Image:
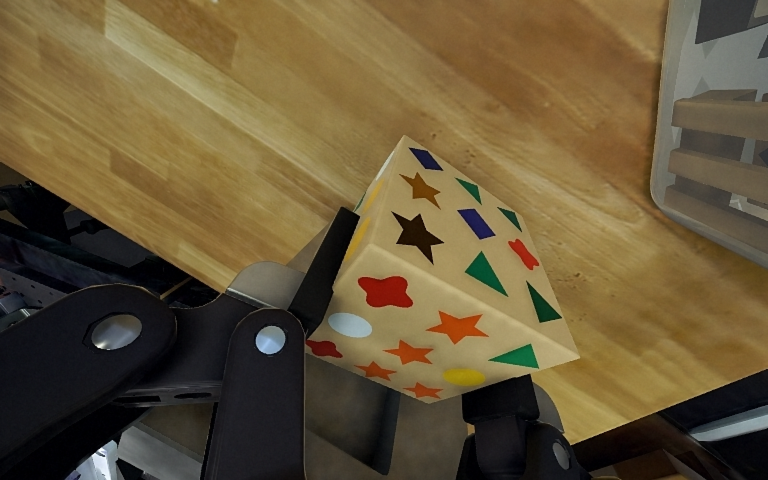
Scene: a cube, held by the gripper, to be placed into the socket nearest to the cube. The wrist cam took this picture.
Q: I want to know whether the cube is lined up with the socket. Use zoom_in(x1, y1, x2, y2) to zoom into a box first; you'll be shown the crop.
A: zoom_in(180, 90, 570, 480)
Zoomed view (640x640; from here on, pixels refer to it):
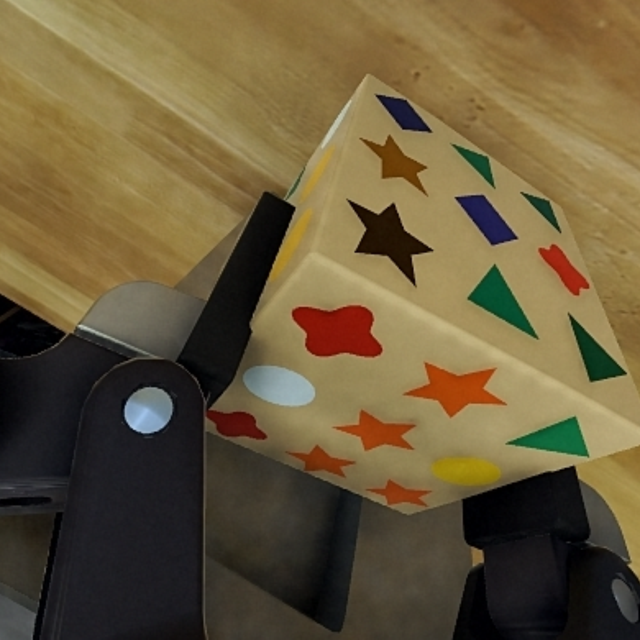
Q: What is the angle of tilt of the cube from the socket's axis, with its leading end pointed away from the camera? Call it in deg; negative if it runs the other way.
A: 12
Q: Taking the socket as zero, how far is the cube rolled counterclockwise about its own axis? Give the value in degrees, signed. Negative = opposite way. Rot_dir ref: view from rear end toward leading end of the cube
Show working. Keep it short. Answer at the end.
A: Across its leading end, its midline runs from [225, 310] to [411, 401]
Matched to the socket, that would run from [233, 297] to [409, 416]
So it's rolled about 9° counterclockwise
So: 9
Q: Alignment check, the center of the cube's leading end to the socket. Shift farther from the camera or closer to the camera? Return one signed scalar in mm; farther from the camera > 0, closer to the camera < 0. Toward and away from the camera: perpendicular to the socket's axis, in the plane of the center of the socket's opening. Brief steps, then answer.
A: Leading end at [324, 358], socket at [268, 427]
Gap along the axis ≈ 19.0 mm
Pushed straight in, it lands at [286, 395]
Its miss has a component of 34.4 px farther from the camera
Scale that way ≈ 2.95 px/mm
Offset = 34.4 / 2.95 = 11.7 mm
So: -11.7
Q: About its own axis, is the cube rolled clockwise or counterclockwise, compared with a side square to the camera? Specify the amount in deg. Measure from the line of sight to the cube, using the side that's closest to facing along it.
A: Counterclockwise, 31 degrees
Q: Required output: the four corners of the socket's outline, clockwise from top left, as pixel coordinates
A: [220, 293], [375, 401], [343, 638], [72, 474]
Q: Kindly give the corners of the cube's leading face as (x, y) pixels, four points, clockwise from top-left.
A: [260, 236], [414, 320], [407, 517], [172, 421]
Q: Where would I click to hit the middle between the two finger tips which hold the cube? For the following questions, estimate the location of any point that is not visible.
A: [390, 286]
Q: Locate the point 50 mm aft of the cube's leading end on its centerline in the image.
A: [456, 244]
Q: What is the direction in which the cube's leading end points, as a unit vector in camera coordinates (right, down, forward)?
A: [-0.50, 0.59, 0.63]
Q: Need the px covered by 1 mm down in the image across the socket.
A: 4.0
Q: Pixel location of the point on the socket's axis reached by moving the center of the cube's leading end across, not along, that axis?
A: [308, 389]
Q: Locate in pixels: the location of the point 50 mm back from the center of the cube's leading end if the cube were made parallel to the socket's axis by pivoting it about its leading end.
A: [461, 222]
